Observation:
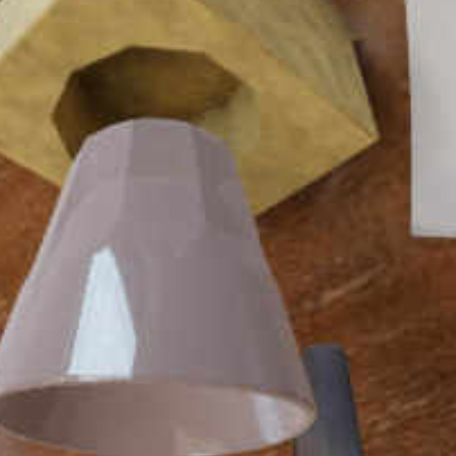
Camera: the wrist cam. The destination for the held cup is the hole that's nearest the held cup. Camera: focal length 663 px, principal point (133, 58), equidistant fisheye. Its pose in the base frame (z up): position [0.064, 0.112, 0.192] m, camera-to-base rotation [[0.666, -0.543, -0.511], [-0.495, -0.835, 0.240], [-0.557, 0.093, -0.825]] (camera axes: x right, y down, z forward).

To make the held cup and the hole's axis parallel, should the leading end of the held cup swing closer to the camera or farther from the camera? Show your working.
Leading end at (154, 167)
50 mm back along its center line: (148, 391)
If it were straight, that would be at (142, 383)
The difference has a component of 8.2 px farther from the camera
At about 2.02 px/mm, that's 8.2 / 2.02 = 4.1 mm
Its back end leans asin(4.1 / 50) = 5° that way, so its leading end points closer to the camera
Final answer: farther
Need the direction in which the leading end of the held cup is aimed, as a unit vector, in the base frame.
[0.05, 0.74, -0.67]
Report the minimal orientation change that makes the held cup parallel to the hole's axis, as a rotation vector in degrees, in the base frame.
[-4, 2, 2]
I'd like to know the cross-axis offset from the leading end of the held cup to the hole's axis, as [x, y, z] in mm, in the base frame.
[1.4, 1.0, 1.0]
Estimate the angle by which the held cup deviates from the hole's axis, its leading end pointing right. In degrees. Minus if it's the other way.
-1
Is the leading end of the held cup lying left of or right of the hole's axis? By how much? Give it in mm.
0.1 mm right
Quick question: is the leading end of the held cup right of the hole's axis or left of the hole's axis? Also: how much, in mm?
0.1 mm right
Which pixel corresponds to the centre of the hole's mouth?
(156, 127)
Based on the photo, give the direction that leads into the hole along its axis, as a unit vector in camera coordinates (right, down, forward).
[0.06, -0.64, 0.76]
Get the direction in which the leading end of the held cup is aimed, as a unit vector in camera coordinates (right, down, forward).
[0.04, -0.70, 0.71]
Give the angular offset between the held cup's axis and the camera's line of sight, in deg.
54
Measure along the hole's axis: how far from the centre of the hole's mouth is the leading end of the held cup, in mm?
10.4 mm
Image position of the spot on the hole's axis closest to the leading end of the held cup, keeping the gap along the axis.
(154, 161)
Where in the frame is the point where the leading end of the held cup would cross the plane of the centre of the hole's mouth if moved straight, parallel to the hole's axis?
(156, 133)
